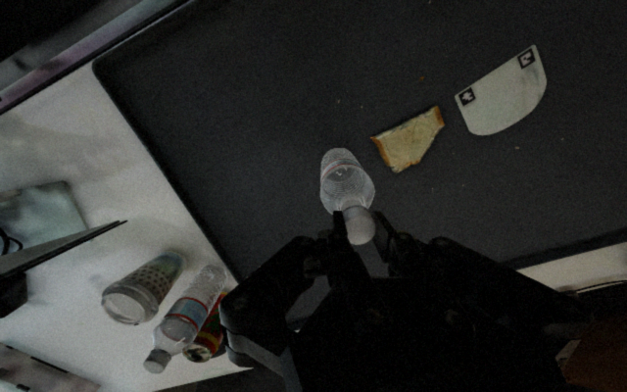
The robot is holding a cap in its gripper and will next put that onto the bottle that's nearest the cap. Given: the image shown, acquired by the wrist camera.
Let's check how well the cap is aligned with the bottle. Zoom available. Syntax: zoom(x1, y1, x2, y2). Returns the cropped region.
zoom(300, 170, 400, 270)
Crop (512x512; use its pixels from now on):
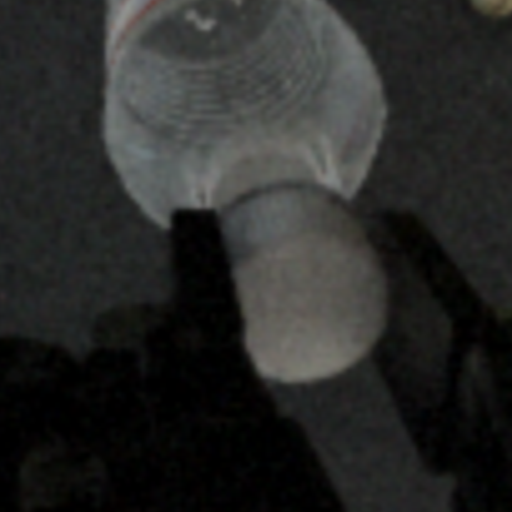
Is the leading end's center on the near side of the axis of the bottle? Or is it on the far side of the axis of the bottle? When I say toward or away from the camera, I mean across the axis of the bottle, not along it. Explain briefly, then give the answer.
Leading end at (283, 257), bottle at (269, 207)
Gap along the axis ≈ 27.8 mm
Pushed straight on, it lands at (261, 185)
Its miss has a component of 23.3 px to the near side
Scale that way ≈ 4.97 px/mm
Offset = 23.3 / 4.97 = 4.7 mm
So: near side
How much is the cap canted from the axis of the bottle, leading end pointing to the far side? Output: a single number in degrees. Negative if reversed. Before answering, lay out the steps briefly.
If it were straight, the cap would be seen about 29° from end-on
It's seen about 29° from end-on
Its rear end leans 29 - 29 = 0°
So: 0
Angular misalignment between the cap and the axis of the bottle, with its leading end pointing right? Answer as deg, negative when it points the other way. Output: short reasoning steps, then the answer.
Leading end at (283, 257)
10 mm back along its center line: (295, 288)
If it were straight, that would be at (293, 288)
The difference has a component of 1.9 px right
At about 6.84 px/mm, that's 1.9 / 6.84 = 0.3 mm
Its rear end leans asin(0.3 / 10) = 2° that way, so its leading end points left
So: -2
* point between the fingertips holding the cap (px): (286, 265)
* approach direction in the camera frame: [0.04, -0.36, 0.93]
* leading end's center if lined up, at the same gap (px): (293, 282)
